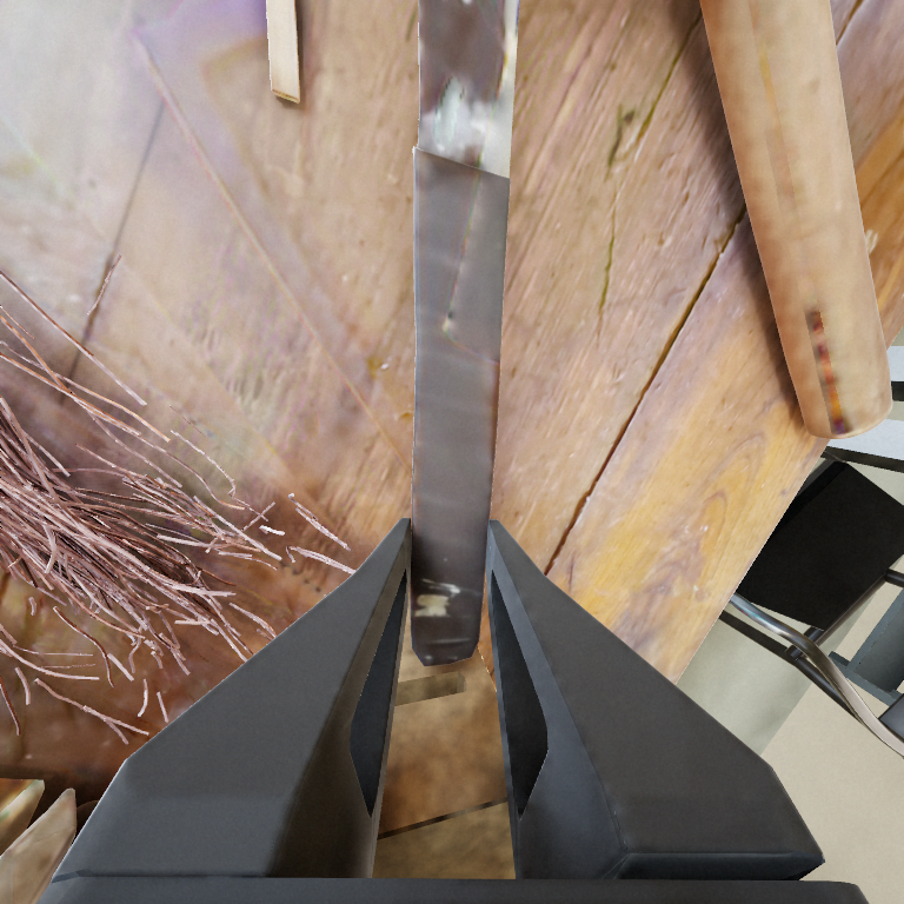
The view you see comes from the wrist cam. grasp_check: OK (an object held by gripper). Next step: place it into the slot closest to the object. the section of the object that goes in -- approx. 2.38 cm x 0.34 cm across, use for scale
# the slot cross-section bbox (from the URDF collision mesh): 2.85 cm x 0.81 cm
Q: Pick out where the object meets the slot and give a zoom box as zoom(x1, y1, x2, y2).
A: zoom(240, 490, 630, 880)
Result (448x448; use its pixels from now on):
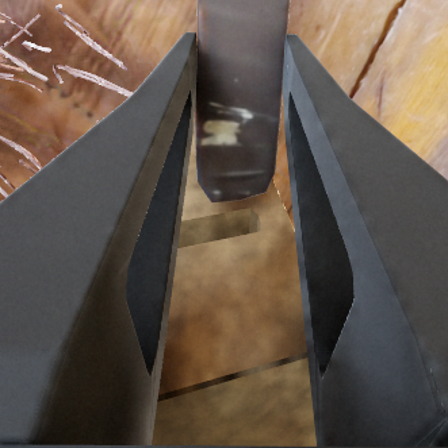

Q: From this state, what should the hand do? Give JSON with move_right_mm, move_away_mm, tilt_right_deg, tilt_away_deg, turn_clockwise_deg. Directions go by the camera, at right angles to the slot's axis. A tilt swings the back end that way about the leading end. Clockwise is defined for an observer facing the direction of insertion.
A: {"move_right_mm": -6.4, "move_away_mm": -7.2, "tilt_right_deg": 0, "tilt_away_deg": 0, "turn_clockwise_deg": -5}

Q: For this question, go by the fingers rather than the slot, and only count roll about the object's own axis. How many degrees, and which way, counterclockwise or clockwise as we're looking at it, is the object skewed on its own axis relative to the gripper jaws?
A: 9 degrees counterclockwise

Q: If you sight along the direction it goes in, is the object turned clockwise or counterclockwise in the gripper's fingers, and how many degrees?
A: Counterclockwise, 9 degrees
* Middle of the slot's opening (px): (210, 228)
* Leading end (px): (233, 198)
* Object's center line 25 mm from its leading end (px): (236, 125)
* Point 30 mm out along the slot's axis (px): (212, 135)
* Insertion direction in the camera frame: [-0.04, 0.97, 0.25]
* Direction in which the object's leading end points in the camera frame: [-0.04, 0.97, 0.25]
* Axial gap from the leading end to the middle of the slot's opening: 0.003 m
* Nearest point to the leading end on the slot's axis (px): (210, 219)
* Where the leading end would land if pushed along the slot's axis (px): (233, 206)
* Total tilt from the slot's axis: 0°
